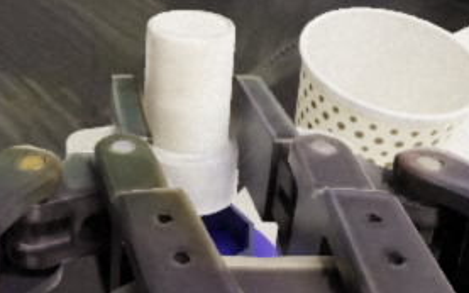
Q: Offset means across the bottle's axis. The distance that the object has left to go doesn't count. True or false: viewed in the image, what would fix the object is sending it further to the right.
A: True
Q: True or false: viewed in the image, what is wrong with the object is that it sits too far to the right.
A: False
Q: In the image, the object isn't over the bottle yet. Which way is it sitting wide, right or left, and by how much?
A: Left, 10.6 mm
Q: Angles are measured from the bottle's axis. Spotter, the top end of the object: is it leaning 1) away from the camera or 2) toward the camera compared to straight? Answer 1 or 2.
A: 1
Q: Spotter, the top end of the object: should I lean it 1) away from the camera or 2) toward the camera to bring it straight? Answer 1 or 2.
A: 2
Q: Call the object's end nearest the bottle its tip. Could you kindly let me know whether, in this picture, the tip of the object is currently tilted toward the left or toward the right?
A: The tip is tilted toward the right.
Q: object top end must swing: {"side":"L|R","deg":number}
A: {"side":"R","deg":3.5}
